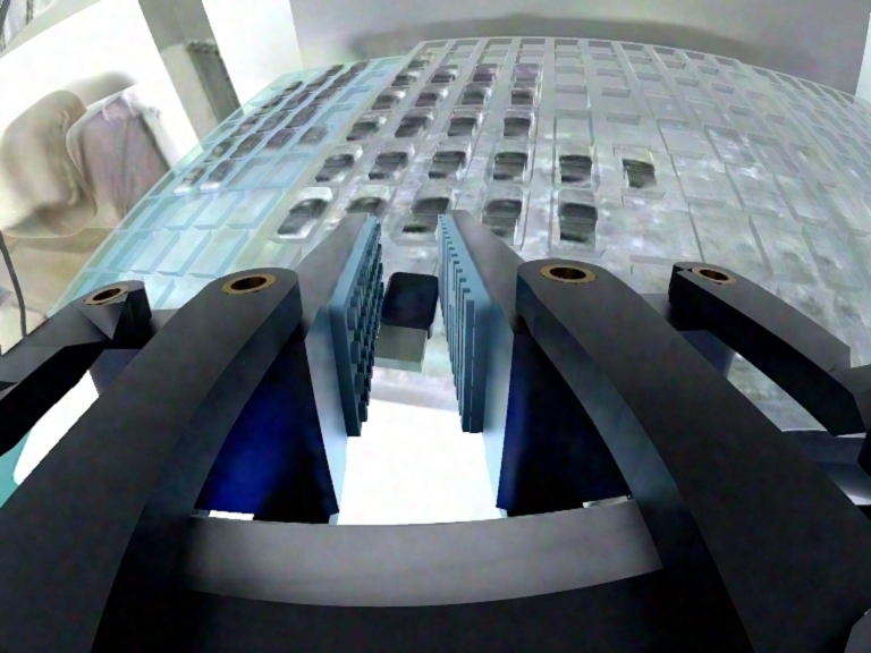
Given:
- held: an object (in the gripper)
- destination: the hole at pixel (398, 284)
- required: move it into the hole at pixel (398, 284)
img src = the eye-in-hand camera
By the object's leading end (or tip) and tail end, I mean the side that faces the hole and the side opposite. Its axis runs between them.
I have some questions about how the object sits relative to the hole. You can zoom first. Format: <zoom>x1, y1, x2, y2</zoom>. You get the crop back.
<zoom>250, 160, 590, 500</zoom>
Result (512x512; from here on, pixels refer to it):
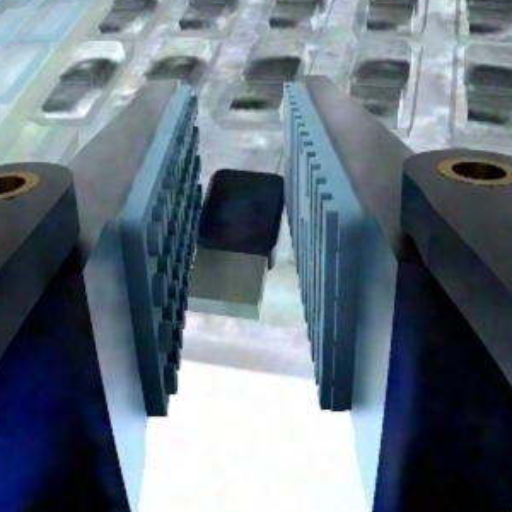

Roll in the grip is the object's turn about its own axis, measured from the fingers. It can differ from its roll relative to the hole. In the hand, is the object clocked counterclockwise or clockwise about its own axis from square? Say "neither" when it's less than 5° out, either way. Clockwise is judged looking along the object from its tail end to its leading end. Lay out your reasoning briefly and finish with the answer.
Across its leading end, its midline runs from (199, 247) to (278, 257)
Square in the fingers, that would run from (198, 253) to (278, 250)
So it's rolled about 11° clockwise
Answer: clockwise

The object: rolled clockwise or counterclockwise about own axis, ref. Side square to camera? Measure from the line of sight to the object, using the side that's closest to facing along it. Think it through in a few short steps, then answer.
Across its leading end, its midline runs from (199, 247) to (278, 257)
Square to the camera, that would run from (198, 255) to (278, 249)
So it's rolled about 14° clockwise
Answer: clockwise

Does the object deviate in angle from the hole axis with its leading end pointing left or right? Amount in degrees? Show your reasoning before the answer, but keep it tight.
Leading end at (238, 252)
10 mm back along its center line: (235, 215)
If it were straight, that would be at (226, 216)
The difference has a component of 9.0 px right
At about 5.98 px/mm, that's 9.0 / 5.98 = 1.5 mm
Its tail end leans asin(1.5 / 10) = 9° that way, so its leading end points left
Answer: left, 9°

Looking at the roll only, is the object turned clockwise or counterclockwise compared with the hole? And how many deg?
counterclockwise, 5°

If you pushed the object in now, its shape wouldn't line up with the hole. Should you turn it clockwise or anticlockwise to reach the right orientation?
Turn it clockwise.

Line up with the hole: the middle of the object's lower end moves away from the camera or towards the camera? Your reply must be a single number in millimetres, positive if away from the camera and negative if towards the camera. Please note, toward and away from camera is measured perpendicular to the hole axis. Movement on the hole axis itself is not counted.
+22.6

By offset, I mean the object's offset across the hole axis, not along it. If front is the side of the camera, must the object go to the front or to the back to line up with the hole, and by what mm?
To the back, 22.6 mm.
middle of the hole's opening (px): (224, 186)
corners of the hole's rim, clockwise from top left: (205, 130), (287, 133), (247, 256), (154, 247)
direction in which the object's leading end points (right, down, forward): [-0.01, 0.62, 0.79]
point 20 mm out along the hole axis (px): (201, 114)
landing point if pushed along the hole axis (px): (244, 270)
